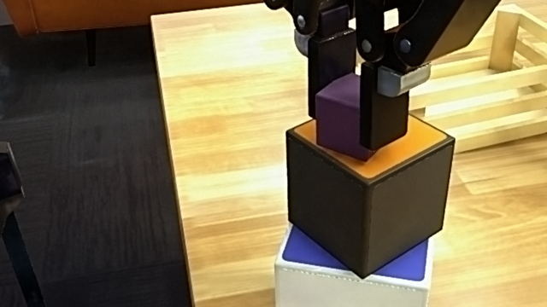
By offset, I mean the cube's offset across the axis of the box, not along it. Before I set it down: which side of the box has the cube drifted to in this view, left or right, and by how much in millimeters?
Left, 5.9 millimeters

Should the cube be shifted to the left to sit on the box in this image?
No

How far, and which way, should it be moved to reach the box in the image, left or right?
5.9 mm right

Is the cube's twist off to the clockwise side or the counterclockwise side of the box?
counterclockwise

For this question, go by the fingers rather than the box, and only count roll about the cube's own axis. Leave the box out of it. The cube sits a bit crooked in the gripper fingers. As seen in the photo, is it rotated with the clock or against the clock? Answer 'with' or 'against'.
against

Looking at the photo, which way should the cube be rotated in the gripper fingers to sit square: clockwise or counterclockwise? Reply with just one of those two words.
clockwise

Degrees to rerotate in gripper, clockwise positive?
+16°

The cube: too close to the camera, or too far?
Too close

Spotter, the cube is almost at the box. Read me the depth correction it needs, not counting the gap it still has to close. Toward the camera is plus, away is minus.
-8.8 mm

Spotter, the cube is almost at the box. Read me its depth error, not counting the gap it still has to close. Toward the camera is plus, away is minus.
+8.8 mm
